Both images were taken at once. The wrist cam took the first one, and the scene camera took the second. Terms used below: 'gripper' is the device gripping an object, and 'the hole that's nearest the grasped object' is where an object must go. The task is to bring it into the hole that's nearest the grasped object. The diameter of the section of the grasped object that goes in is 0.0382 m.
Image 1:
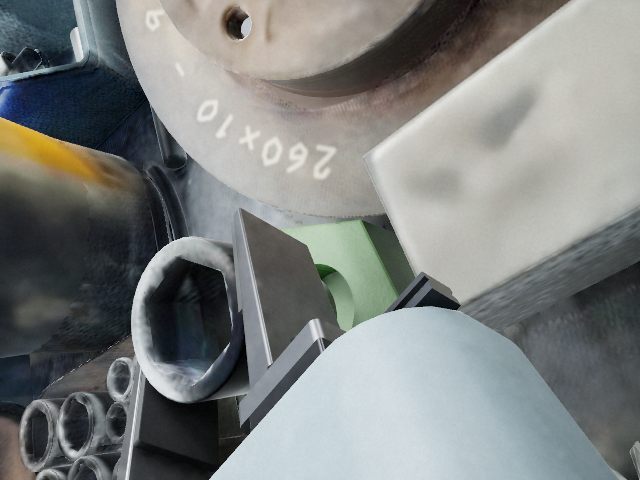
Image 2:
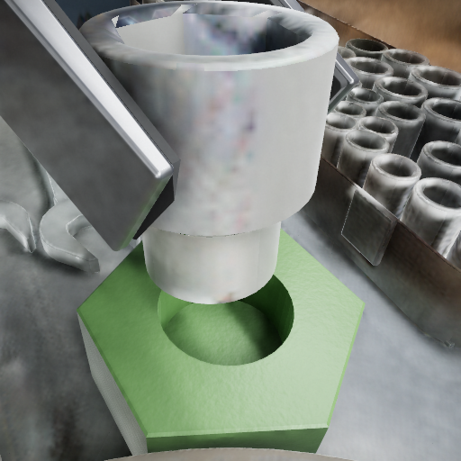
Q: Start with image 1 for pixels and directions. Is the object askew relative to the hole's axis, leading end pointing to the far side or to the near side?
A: far side
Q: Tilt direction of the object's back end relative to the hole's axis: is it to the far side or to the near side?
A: near side
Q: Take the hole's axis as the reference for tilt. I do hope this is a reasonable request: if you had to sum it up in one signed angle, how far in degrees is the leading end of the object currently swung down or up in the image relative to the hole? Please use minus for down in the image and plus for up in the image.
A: +4°
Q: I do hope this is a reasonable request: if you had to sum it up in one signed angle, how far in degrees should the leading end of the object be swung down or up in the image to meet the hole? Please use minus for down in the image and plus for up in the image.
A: -4°
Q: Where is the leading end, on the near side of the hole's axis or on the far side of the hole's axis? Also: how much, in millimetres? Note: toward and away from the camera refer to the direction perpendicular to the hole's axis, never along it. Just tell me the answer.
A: 5.7 mm to the near side
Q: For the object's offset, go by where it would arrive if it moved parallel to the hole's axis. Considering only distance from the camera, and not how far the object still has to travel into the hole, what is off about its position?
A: It is too close to the camera
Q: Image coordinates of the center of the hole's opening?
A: (313, 311)
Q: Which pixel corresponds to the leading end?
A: (298, 317)
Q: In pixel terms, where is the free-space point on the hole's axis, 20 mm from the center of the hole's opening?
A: (285, 307)
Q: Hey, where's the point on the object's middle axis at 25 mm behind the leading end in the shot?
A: (260, 318)
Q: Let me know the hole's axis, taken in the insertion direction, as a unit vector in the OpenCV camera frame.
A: [0.59, 0.18, 0.79]
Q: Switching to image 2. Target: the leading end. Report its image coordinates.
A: (211, 258)
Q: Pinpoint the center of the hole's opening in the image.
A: (226, 305)
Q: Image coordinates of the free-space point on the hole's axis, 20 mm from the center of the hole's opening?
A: (231, 260)
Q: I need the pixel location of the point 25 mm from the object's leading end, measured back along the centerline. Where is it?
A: (210, 185)
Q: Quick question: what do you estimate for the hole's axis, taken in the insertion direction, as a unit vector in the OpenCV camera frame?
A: [-0.08, 0.75, 0.66]
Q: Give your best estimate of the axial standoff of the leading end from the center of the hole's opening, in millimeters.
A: 17.1
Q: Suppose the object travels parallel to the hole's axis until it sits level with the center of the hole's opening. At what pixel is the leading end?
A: (208, 295)
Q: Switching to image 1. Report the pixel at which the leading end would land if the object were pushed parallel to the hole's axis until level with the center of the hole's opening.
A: (323, 320)
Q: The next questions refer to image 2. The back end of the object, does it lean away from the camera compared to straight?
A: Yes
